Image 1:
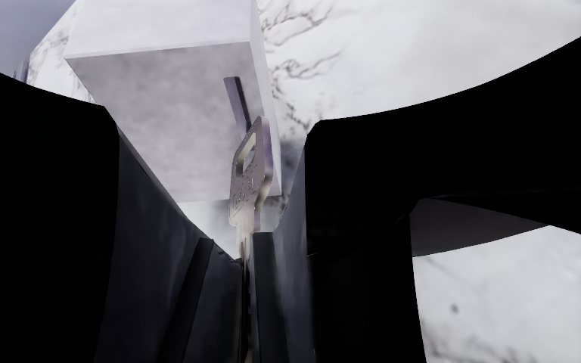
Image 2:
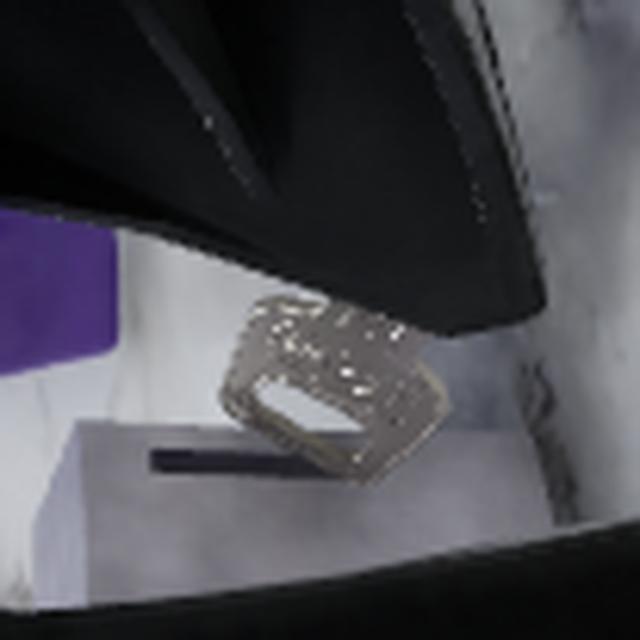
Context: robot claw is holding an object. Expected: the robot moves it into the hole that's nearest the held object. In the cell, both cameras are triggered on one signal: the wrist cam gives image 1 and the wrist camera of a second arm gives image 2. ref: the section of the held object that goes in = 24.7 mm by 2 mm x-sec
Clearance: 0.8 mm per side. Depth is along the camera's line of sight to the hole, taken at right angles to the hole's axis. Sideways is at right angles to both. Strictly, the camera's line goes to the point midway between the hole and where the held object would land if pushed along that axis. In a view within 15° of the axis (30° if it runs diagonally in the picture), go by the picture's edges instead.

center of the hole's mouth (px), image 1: [242, 118]
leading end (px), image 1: [249, 135]
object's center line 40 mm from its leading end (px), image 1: [246, 304]
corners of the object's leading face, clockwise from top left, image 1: [260, 110], [268, 112], [239, 157], [232, 155]
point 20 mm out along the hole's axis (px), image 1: [239, 189]
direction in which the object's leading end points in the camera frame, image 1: [-0.04, -0.89, 0.45]
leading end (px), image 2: [291, 446]
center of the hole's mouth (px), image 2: [256, 464]
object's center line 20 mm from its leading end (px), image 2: [362, 342]
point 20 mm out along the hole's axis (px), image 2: [309, 360]
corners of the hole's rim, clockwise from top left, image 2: [149, 447], [357, 455], [361, 479], [151, 472]
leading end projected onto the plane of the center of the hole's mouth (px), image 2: [285, 458]
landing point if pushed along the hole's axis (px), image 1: [249, 128]

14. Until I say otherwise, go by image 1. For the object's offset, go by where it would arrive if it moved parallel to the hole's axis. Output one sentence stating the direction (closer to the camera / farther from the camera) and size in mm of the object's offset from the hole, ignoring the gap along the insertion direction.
The object is 3 mm farther from the camera.

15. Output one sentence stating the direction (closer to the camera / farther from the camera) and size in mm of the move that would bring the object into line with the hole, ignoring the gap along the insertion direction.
Move it 3 mm closer to the camera.

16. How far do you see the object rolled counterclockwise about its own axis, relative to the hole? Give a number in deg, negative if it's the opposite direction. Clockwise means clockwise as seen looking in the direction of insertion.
-29

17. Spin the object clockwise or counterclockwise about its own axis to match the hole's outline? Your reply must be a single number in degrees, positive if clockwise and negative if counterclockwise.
-29

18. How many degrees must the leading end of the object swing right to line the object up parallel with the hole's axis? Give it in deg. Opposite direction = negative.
1

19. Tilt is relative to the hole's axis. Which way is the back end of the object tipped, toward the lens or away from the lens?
Away from the lens

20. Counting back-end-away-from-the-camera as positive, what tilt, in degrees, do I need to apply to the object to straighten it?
-6 degrees

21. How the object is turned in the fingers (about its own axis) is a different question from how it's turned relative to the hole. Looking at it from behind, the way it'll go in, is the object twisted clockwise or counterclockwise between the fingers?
clockwise

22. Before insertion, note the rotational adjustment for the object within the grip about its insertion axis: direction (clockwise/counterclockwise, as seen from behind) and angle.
Counterclockwise, 20°

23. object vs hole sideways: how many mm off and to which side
2 mm, right
